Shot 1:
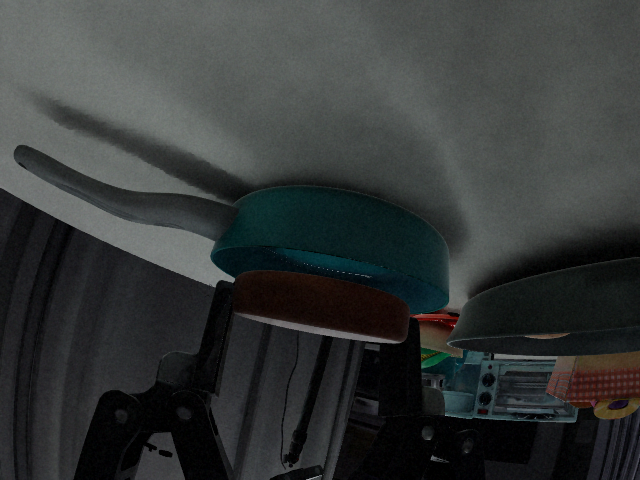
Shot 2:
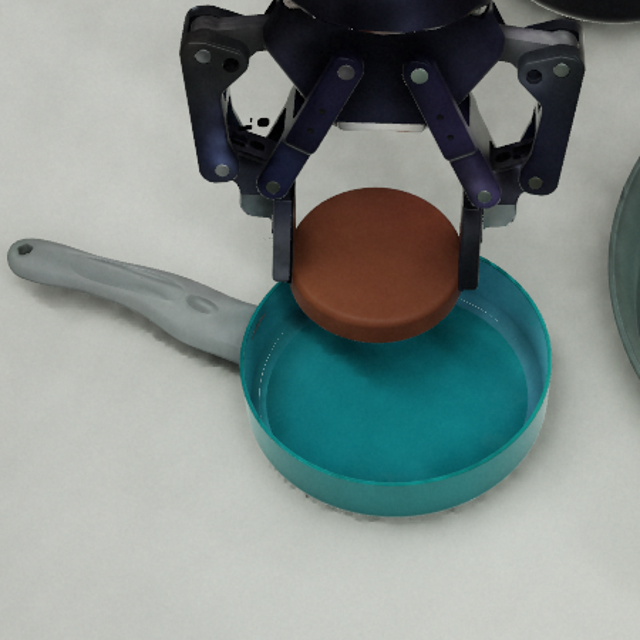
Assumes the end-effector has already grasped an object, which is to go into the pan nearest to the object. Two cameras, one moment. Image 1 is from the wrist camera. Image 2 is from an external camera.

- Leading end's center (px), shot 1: (324, 294)
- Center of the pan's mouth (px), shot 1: (326, 290)
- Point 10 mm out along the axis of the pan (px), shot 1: (322, 310)
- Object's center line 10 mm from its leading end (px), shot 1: (319, 321)
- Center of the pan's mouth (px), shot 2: (396, 357)
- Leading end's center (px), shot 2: (377, 275)
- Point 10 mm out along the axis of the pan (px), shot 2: (395, 340)
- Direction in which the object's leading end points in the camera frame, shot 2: [-0.05, 0.64, 0.77]
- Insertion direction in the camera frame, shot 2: [-0.02, 0.64, 0.77]
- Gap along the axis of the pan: 8.1 mm
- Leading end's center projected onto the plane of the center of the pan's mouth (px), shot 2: (377, 289)
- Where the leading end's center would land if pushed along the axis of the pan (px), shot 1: (328, 274)
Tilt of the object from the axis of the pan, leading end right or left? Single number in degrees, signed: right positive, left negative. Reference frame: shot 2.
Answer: -1
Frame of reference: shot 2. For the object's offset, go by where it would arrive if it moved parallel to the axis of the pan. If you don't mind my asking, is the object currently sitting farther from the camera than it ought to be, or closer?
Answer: farther
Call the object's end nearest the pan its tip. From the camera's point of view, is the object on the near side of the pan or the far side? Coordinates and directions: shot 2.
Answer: The far side.
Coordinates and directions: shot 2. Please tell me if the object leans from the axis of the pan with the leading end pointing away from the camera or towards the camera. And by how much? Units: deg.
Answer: 0 degrees
